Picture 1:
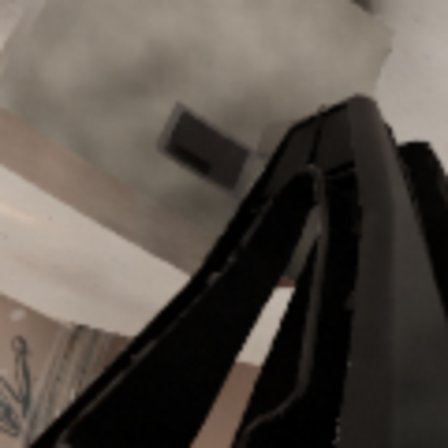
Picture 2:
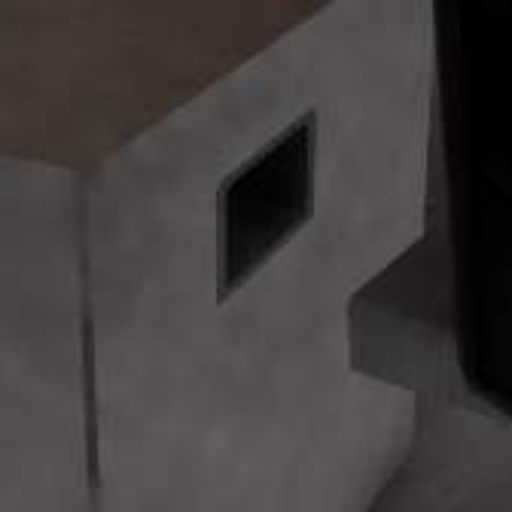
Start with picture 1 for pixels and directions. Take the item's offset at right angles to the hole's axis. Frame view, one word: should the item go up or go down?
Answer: up
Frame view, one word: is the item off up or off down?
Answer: down
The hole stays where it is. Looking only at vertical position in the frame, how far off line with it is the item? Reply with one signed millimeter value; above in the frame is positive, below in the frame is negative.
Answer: -5 mm
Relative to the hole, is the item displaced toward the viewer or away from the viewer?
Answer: Away from the viewer
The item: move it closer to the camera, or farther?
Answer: Closer
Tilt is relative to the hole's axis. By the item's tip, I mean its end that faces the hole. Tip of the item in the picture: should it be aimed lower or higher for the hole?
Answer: lower
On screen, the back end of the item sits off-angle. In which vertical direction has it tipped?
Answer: Down
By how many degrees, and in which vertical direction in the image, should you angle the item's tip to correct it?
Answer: 8° down
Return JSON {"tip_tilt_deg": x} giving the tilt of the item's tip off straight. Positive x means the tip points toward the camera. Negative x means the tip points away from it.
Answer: {"tip_tilt_deg": 7}
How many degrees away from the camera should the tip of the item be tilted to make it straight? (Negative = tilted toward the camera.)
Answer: 7°
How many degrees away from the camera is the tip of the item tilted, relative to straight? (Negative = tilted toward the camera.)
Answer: -7°
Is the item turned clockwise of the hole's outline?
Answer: No.
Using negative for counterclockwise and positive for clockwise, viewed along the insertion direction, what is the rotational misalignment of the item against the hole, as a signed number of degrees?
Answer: -6°
